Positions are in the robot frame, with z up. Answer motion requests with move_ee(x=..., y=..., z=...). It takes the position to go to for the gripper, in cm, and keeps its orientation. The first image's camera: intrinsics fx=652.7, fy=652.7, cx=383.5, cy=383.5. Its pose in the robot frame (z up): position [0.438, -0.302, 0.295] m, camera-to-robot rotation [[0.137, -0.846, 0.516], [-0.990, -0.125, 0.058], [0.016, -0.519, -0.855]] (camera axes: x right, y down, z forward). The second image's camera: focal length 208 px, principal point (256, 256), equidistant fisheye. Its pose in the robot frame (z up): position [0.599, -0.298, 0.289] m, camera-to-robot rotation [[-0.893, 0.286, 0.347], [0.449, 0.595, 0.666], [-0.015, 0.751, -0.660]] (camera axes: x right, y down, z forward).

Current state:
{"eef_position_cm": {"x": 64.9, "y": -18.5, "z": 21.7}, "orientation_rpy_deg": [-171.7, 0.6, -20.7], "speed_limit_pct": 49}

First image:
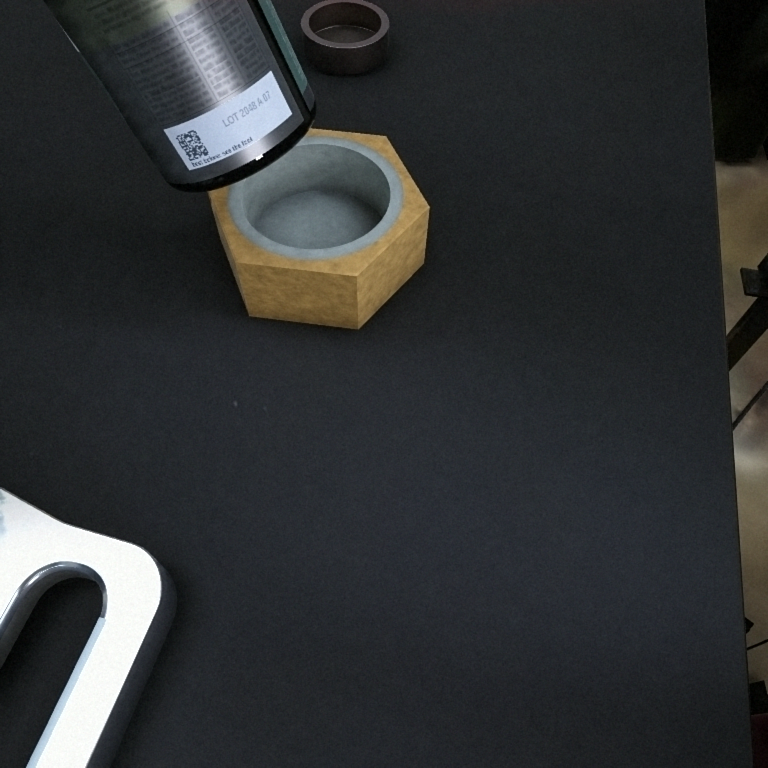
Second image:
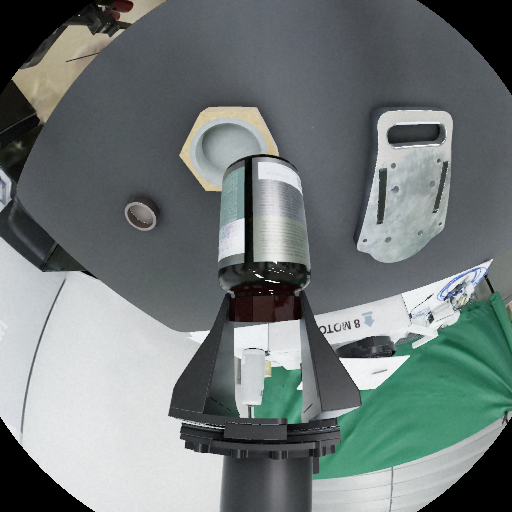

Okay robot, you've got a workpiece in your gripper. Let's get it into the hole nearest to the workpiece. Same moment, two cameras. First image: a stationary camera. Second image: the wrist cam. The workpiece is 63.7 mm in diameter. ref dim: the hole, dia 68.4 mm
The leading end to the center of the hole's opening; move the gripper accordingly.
move_ee(x=67.7, y=-20.3, z=17.2)
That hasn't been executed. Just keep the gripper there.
move_ee(x=64.9, y=-18.5, z=21.7)
